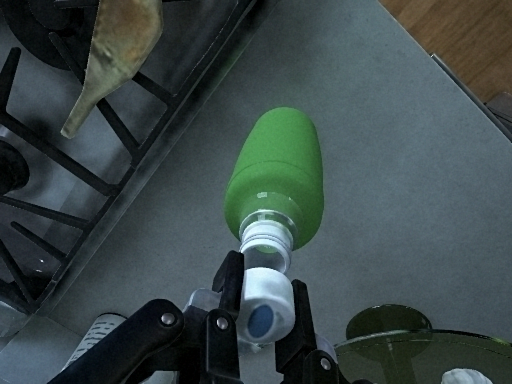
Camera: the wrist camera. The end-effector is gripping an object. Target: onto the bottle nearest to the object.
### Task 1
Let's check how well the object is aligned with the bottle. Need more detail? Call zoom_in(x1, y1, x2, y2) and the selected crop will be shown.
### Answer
zoom_in(190, 210, 310, 330)
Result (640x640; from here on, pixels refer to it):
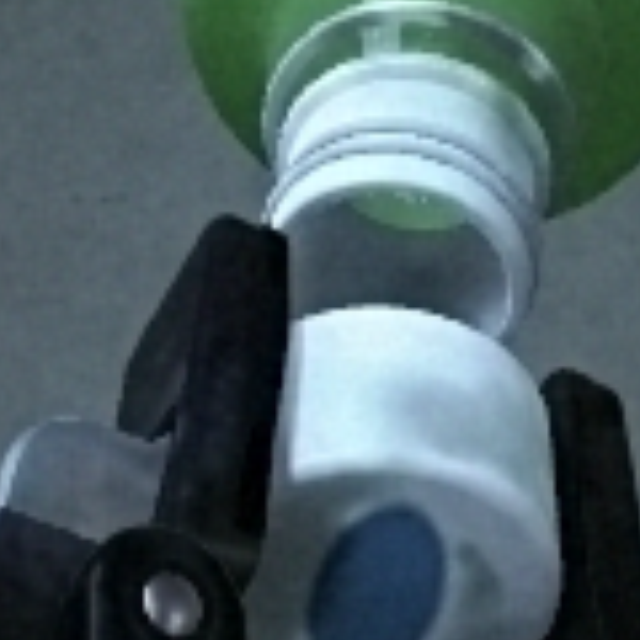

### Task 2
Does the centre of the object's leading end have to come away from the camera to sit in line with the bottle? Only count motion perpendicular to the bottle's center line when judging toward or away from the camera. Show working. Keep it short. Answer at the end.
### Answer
Leading end at [377, 437], bottle at [393, 290]
Gap along the axis ≈ 16.7 mm
Pushed straight on, it lands at [396, 309]
Its miss has a component of 19.0 px away from the camera
Scale that way ≈ 8.07 px/mm
Offset = 19.0 / 8.07 = 2.4 mm
=> no

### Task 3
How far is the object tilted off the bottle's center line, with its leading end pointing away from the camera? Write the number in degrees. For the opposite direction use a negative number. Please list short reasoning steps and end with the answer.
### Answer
If it were straight, the object would be seen about 45° from end-on
It's seen about 45° from end-on
Its rear end leans 45 - 45 = 0°
=> 0

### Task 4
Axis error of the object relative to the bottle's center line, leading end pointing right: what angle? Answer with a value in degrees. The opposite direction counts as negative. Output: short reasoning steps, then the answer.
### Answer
Leading end at [377, 437]
10 mm back along its center line: [376, 527]
If it were straight, that would be at [364, 527]
The difference has a component of 12.4 px right
At about 12.16 px/mm, that's 12.4 / 12.16 = 1.0 mm
Its rear end leans asin(1.0 / 10) = 6° that way, so its leading end points left
=> -6

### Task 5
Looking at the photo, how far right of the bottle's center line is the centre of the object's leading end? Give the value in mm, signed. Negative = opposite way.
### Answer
0.6
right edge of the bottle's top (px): [529, 312]
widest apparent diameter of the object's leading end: 343 px
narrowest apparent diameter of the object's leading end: 252 px
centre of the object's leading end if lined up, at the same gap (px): [374, 417]
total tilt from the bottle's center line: 6°
